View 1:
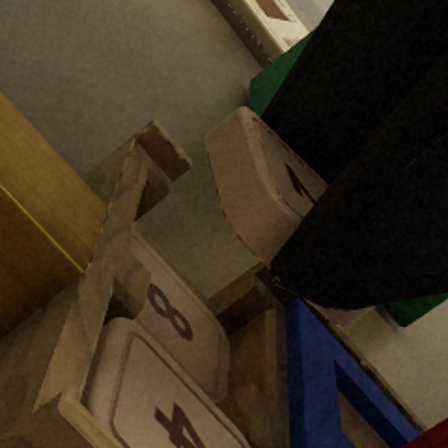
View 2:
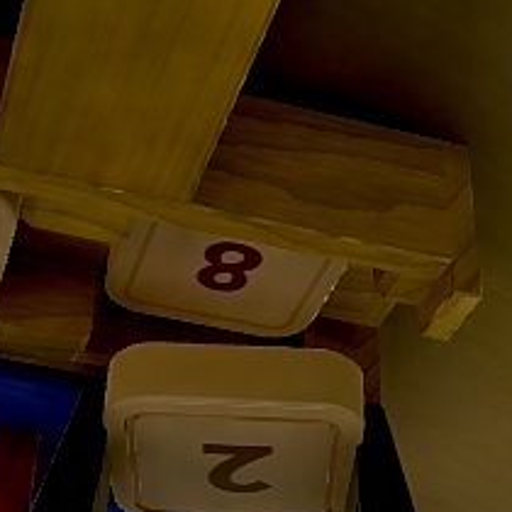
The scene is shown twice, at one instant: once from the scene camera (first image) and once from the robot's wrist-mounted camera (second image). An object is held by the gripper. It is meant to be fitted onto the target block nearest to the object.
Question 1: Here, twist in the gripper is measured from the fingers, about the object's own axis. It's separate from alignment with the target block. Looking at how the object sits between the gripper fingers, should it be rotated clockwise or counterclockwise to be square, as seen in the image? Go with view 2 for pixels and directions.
Clockwise

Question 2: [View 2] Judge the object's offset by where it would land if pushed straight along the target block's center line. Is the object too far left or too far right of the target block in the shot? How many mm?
Right, 2 mm

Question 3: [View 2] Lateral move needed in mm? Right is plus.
-2 mm

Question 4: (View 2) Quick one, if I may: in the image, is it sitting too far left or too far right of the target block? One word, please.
right

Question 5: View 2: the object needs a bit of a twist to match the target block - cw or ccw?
cw

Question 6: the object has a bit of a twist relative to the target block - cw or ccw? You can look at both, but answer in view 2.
ccw

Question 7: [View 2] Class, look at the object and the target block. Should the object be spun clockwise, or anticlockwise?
clockwise

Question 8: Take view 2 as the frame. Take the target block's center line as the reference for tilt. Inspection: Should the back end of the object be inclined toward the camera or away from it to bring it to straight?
The back end should be inclined 1.8° away from the camera.

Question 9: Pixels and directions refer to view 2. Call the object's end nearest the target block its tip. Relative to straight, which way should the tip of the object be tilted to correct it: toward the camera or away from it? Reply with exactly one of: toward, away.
toward

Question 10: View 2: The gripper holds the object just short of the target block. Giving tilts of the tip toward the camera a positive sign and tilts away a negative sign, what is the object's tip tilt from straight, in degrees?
-1.8°
